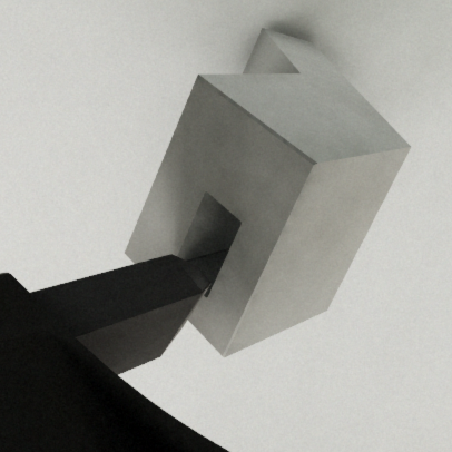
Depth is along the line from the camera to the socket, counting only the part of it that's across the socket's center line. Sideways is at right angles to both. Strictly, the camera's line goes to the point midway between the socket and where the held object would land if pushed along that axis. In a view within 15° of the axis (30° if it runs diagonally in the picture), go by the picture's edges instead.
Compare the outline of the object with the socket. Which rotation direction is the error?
Clockwise
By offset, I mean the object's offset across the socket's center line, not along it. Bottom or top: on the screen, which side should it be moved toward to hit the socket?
top
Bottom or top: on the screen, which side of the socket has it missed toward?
bottom
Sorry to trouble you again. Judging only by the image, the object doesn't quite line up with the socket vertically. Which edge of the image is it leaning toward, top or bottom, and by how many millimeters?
Bottom, 10 mm
